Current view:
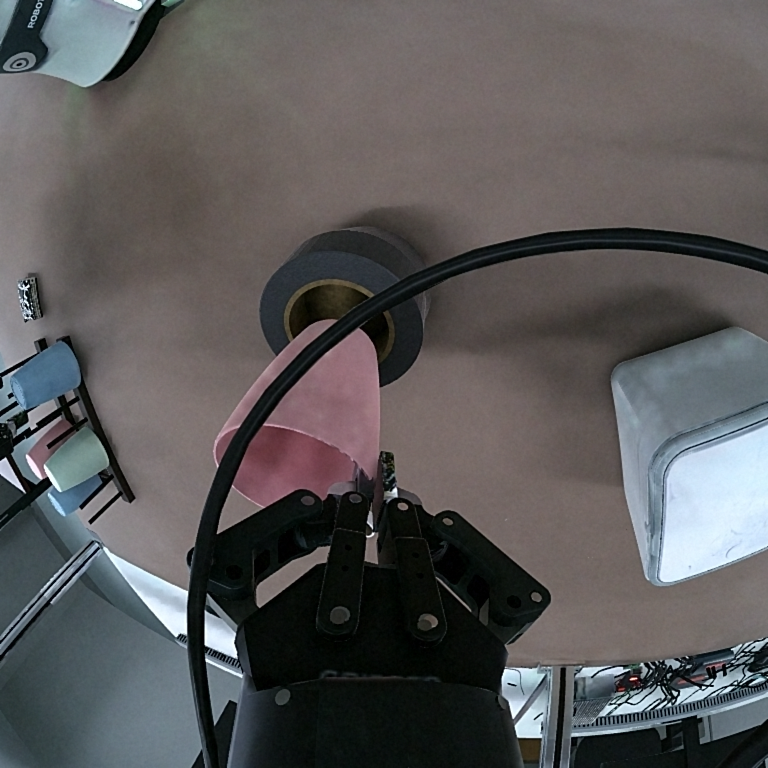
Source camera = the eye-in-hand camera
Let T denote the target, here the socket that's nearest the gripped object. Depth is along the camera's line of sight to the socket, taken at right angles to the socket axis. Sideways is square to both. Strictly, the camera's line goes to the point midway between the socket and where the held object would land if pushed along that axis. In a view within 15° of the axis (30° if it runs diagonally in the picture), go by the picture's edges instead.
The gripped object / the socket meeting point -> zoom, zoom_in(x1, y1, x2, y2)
zoom_in(170, 230, 460, 520)
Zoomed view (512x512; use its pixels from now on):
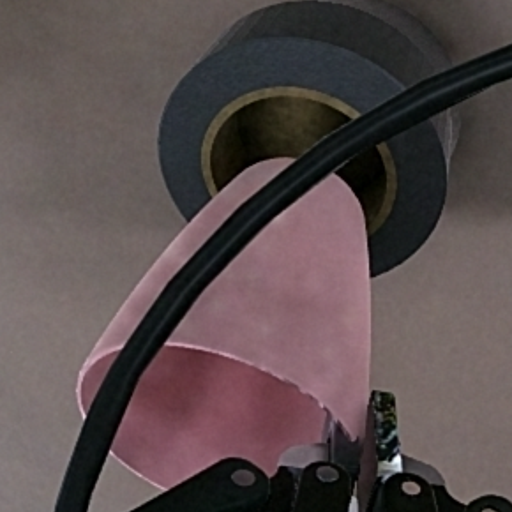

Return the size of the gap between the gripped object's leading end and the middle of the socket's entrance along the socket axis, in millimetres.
4.0 mm

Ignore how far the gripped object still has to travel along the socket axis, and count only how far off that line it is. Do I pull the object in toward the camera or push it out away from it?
Pull it in toward the camera, 14.1 mm.

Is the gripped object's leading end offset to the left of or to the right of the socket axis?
right

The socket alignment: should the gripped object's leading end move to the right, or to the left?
left

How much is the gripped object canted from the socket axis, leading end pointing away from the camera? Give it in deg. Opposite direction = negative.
1.2

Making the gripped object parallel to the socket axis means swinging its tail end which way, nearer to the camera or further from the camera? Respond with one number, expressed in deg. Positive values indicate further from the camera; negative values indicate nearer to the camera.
1.2

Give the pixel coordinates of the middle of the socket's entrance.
[296, 176]

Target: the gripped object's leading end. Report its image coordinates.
[295, 215]

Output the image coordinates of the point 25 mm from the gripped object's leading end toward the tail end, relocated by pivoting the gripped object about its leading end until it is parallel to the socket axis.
[279, 258]

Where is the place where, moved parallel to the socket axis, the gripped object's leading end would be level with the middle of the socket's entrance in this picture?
[297, 209]

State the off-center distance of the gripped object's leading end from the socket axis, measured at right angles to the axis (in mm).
15.0 mm

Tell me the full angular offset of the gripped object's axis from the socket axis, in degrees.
1.2°
